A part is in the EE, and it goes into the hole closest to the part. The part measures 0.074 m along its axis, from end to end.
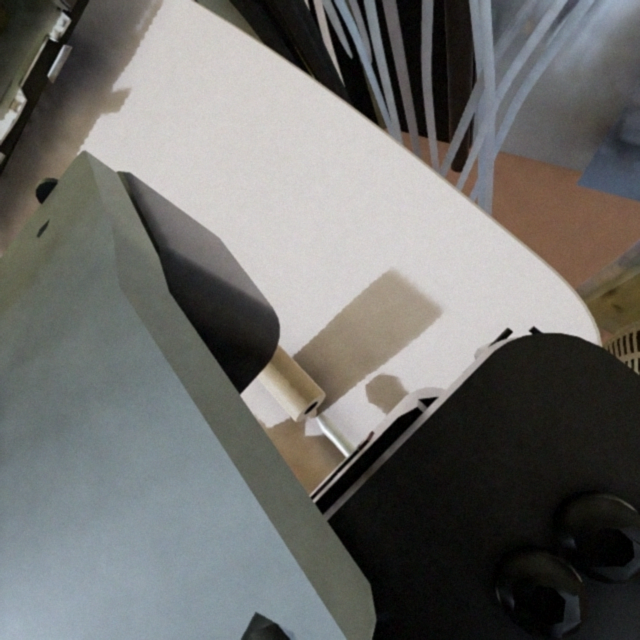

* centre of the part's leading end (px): [318, 416]
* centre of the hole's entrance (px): [311, 408]
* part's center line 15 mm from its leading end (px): [347, 448]
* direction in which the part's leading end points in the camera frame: [-0.66, -0.65, 0.36]
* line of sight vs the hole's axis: 78°
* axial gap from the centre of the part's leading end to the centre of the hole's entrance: 3 mm
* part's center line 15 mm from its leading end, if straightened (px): [347, 447]
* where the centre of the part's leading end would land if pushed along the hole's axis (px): [314, 411]

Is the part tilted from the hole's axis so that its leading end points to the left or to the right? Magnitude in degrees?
right, 1°

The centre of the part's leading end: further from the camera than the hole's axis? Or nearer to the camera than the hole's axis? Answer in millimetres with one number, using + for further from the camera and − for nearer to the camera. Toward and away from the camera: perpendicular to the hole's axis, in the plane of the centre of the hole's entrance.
7

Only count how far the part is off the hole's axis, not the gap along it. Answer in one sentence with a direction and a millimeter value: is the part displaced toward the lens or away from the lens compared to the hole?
It is displaced 7 mm away from the lens.
